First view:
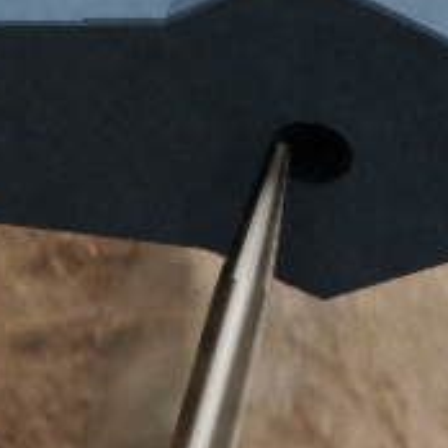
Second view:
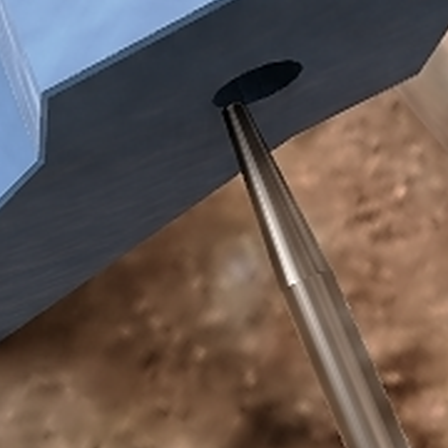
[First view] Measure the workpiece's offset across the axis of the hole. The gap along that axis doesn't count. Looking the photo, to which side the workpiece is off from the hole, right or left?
Left
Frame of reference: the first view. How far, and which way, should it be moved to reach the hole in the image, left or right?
4 mm right
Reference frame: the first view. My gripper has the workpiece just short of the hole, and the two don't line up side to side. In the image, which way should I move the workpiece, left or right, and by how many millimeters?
Right, 4 mm
